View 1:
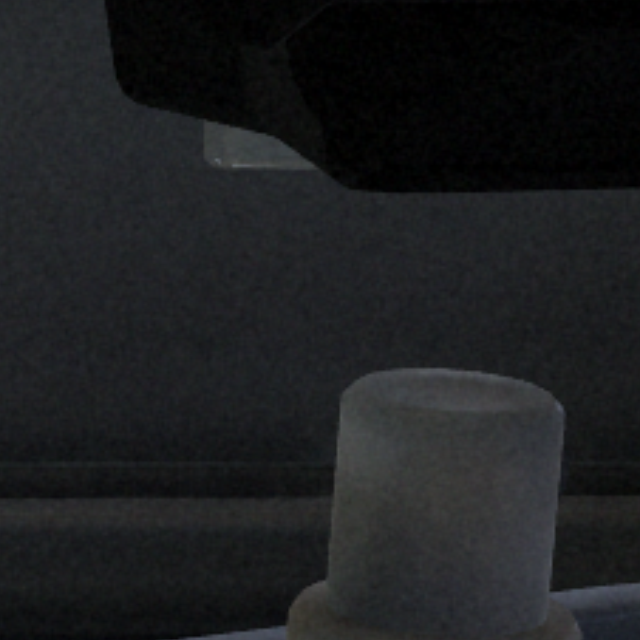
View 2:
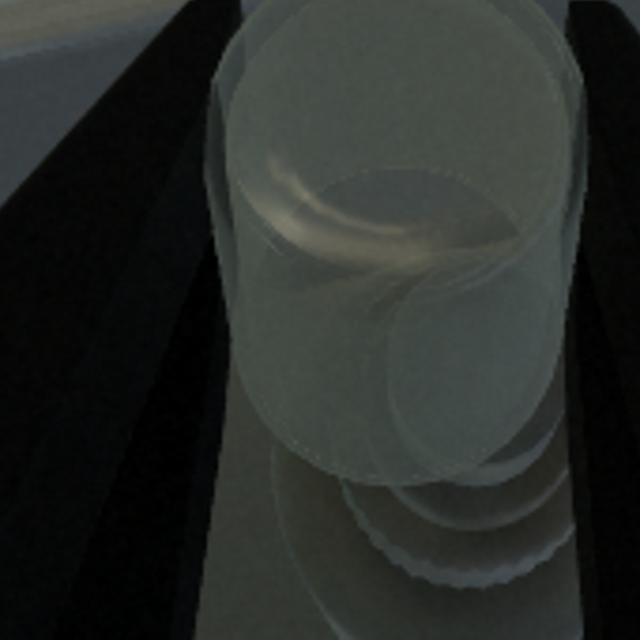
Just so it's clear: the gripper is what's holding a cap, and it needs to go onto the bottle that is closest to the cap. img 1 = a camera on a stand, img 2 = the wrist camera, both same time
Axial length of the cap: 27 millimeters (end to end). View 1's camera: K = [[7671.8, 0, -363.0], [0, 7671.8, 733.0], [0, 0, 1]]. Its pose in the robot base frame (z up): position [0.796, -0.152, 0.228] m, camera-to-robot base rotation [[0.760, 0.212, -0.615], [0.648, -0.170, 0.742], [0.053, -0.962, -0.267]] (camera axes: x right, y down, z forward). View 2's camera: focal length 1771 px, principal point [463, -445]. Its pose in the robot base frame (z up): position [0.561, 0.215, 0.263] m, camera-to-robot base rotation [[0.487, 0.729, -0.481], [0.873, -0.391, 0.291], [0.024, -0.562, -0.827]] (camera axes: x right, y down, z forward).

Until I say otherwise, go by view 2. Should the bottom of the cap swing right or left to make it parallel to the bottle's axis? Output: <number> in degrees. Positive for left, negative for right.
0
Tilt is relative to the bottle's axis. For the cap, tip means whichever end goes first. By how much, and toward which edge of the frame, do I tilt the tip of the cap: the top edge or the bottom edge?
11° toward the top edge
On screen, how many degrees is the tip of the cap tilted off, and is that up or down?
11°, down
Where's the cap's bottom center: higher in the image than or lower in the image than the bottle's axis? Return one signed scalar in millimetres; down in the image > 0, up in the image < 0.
0
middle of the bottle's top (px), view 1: [454, 391]
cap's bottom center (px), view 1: [383, 166]
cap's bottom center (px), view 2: [397, 311]
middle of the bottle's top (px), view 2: [480, 356]
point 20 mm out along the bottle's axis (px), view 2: [491, 295]
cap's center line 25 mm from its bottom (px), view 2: [398, 124]
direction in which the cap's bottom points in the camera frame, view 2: [-0.03, 0.71, 0.70]
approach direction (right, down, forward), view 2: [-0.02, 0.56, 0.83]
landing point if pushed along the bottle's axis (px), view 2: [398, 352]
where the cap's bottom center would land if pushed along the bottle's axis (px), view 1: [365, 393]
